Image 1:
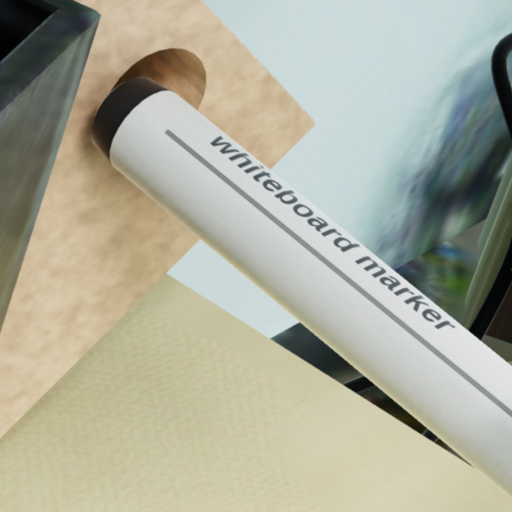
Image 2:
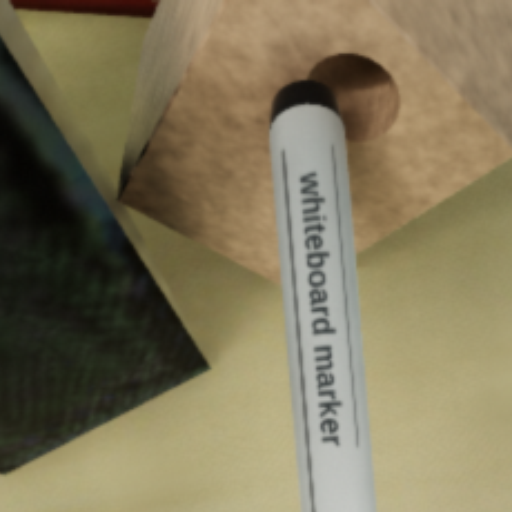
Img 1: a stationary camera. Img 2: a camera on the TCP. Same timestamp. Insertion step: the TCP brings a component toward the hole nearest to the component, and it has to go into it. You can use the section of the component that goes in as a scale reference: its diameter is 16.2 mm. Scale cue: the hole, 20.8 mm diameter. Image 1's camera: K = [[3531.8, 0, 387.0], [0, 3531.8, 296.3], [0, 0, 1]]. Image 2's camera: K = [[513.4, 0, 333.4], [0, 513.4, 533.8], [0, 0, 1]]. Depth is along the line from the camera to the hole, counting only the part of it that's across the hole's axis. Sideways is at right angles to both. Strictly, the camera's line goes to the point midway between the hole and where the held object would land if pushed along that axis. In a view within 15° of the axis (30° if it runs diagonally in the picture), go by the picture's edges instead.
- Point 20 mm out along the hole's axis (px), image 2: (338, 189)
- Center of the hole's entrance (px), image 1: (154, 100)
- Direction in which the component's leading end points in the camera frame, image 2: [-0.08, -1.00, 0.00]
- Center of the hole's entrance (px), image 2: (351, 101)
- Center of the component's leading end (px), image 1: (118, 109)
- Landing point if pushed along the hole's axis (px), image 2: (306, 92)
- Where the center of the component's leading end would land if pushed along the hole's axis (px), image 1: (109, 99)
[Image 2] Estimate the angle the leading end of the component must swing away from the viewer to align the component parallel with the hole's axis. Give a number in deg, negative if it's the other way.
1
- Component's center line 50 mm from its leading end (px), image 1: (326, 280)
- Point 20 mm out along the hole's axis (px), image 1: (218, 164)
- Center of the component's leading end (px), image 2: (304, 105)
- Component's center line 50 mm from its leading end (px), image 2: (324, 338)
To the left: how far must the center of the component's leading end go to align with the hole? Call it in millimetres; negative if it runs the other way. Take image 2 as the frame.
-10
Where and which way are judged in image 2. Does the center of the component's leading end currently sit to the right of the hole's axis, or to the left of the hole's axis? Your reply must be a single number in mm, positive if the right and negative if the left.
-10
